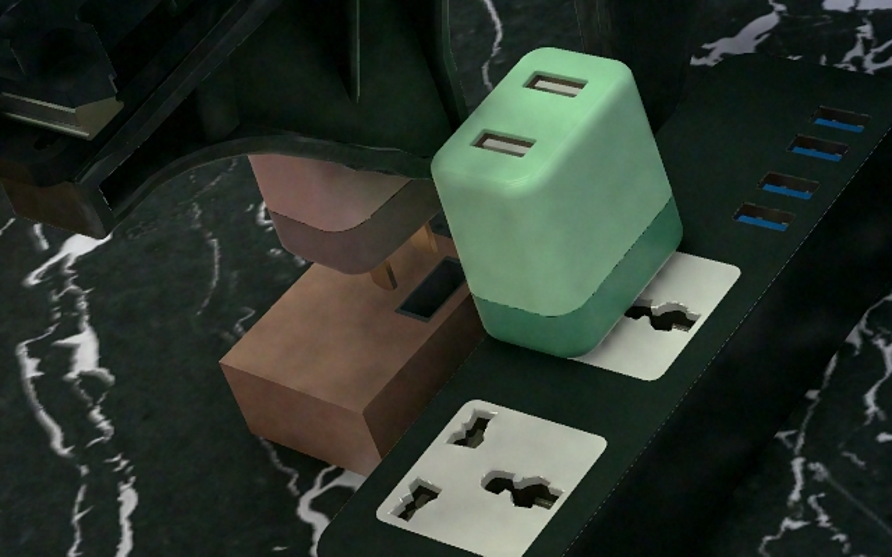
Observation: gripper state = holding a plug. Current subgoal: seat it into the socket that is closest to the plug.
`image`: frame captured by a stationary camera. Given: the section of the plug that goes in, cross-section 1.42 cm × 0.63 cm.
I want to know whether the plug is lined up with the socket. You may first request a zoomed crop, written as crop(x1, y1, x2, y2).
crop(280, 110, 530, 360)
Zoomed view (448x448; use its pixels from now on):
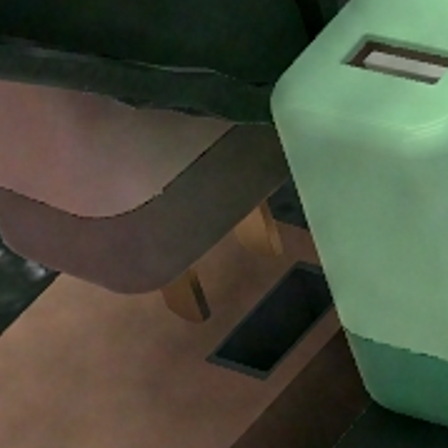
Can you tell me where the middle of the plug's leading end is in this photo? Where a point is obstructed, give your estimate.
(228, 284)
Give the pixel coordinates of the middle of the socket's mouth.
(281, 319)
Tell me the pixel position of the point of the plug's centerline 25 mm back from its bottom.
(167, 119)
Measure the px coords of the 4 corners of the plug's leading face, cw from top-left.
(168, 314), (249, 241), (287, 255), (206, 329)
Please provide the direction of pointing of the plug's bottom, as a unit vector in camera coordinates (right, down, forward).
[0.27, 0.75, 0.60]
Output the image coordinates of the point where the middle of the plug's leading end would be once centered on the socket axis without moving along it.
(274, 300)
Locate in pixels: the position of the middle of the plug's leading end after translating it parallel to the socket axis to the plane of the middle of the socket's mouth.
(235, 303)
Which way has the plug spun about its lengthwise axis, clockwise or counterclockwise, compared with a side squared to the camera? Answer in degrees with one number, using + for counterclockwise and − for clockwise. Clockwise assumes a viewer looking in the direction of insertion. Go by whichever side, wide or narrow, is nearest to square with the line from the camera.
34.5
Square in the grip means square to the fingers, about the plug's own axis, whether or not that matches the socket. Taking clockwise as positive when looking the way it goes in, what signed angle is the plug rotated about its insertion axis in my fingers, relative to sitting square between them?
6.1°
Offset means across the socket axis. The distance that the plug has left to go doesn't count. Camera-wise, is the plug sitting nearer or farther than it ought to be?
farther
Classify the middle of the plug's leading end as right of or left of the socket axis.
Left
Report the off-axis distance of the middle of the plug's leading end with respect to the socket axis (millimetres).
7 mm
